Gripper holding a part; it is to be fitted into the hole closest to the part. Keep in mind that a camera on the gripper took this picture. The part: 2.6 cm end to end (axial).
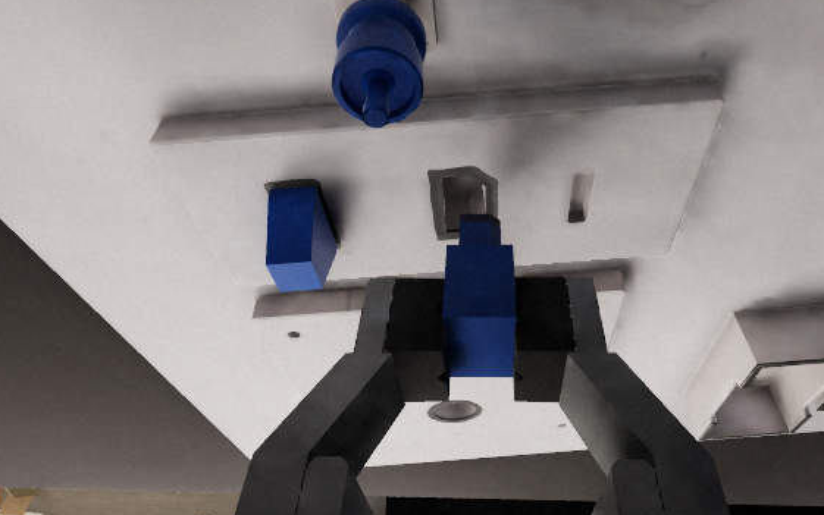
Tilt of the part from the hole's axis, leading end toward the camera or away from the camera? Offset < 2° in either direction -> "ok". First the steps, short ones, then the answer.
Leading end at (481, 240)
20 mm back along its center line: (480, 321)
If it were straight, that would be at (489, 322)
The difference has a component of 1.4 px toward the camera
At about 2.83 px/mm, that's 1.4 / 2.83 = 0.5 mm
Its back end leans asin(0.5 / 20) = 1° that way, so its leading end points away from the camera
Answer: ok
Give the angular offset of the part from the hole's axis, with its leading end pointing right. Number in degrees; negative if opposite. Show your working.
Leading end at (481, 240)
20 mm back along its center line: (480, 321)
If it were straight, that would be at (489, 322)
The difference has a component of 8.9 px left
At about 5.36 px/mm, that's 8.9 / 5.36 = 1.7 mm
Its back end leans asin(1.7 / 20) = 5° that way, so its leading end points right
Answer: 5
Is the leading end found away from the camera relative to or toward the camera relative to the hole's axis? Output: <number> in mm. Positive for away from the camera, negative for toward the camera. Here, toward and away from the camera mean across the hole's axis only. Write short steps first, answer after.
Leading end at (481, 240), hole at (464, 205)
Gap along the axis ≈ 13.5 mm
Pushed straight in, it lands at (476, 196)
Its miss has a component of 8.5 px toward the camera
Scale that way ≈ 3.03 px/mm
Offset = 8.5 / 3.03 = 2.8 mm
Answer: -2.8
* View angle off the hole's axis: 46°
